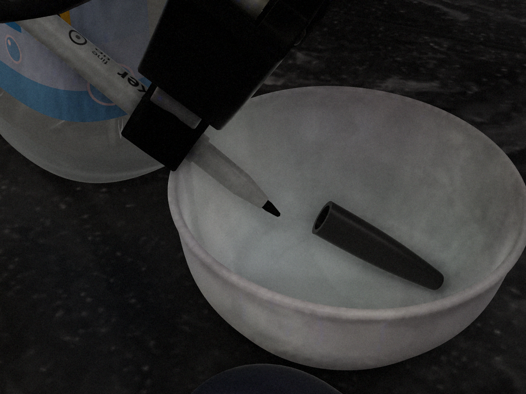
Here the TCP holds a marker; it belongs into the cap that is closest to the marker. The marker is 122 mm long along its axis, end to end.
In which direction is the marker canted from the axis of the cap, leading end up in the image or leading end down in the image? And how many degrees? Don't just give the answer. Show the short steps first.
Leading end at [280, 216]
50 mm back along its center line: [163, 121]
If it were straight, that would be at [149, 143]
The difference has a component of 25.9 px up in the image
At about 3.05 px/mm, that's 25.9 / 3.05 = 8.5 mm
Its back end leans asin(8.5 / 50) = 10° that way, so its leading end points down in the image
Answer: down, 10°
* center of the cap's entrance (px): [322, 217]
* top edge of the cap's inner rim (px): [328, 205]
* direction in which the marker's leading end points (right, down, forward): [0.77, 0.62, 0.17]

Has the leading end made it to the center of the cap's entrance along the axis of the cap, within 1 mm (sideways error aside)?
no
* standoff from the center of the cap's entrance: 13.3 mm
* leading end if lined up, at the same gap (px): [289, 198]
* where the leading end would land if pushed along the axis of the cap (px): [313, 234]
